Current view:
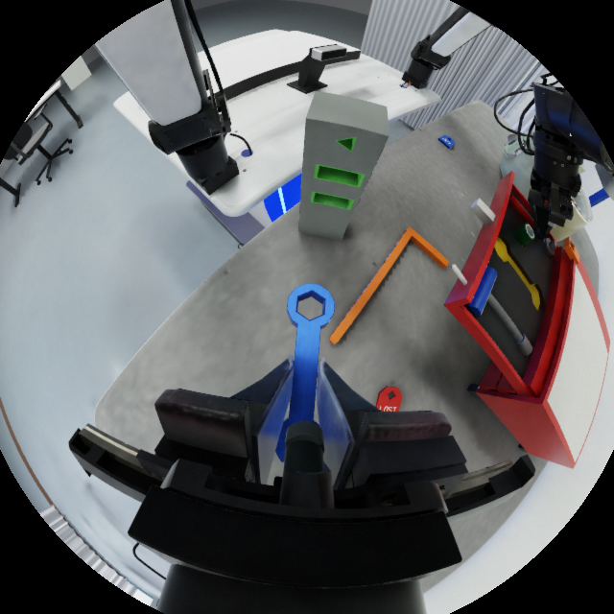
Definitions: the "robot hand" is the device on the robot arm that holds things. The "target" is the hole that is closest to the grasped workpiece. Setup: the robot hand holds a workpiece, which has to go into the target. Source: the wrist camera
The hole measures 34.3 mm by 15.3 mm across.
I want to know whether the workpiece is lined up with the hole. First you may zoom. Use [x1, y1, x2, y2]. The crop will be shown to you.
[150, 60, 520, 430]
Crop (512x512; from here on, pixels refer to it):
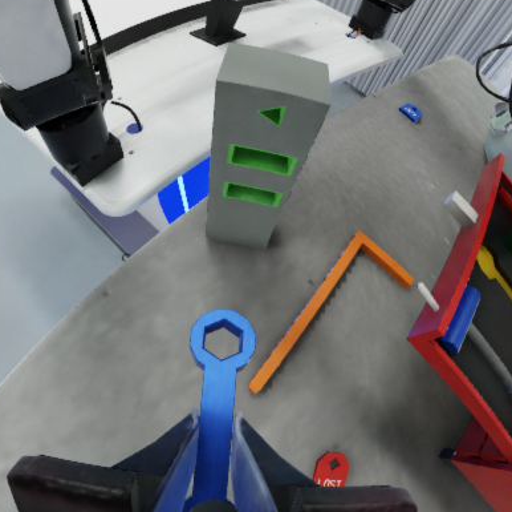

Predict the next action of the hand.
Tilt the workpiece's rear end 5° left and 9° away from the camera, pivoting on its leading end. Move the workpiece 6 mm right. Then guide it straight in.

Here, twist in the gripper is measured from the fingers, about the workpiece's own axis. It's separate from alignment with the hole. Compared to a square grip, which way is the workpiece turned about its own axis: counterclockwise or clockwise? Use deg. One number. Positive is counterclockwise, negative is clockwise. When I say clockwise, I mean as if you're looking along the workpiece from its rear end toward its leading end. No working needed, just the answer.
-1
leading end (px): [224, 313]
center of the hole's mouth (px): [261, 160]
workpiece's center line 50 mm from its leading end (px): [215, 421]
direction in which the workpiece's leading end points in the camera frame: [0.09, -0.94, 0.33]
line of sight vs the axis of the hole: 47°
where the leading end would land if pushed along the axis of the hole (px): [251, 158]
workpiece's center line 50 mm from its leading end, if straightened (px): [206, 420]
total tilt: 10°
